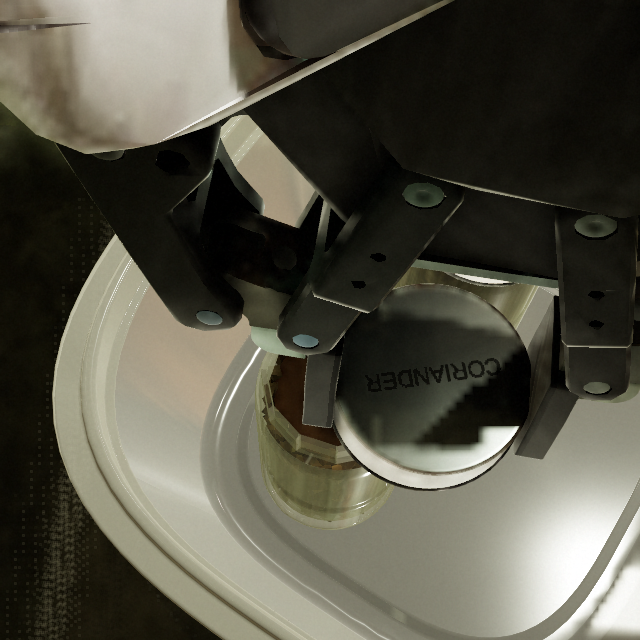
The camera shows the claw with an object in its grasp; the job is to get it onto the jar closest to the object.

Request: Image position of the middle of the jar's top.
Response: [341, 373]

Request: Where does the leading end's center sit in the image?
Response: [424, 394]

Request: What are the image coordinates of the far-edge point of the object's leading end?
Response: [444, 306]

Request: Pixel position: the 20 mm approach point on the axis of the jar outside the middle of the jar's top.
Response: [345, 343]

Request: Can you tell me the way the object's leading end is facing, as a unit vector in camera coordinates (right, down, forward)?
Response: [-0.03, 0.36, 0.93]

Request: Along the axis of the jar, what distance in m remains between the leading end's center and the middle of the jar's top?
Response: 0.007 m

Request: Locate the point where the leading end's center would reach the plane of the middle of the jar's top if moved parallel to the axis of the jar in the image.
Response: [420, 404]

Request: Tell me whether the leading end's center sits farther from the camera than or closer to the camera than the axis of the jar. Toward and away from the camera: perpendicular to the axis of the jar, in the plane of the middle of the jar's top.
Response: closer

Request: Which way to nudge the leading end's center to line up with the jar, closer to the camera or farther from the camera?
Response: farther

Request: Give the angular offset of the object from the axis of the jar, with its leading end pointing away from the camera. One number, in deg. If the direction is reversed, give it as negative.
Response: 1

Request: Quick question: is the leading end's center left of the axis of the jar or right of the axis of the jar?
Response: right

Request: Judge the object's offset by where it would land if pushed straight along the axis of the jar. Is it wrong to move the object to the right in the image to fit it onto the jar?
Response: Yes
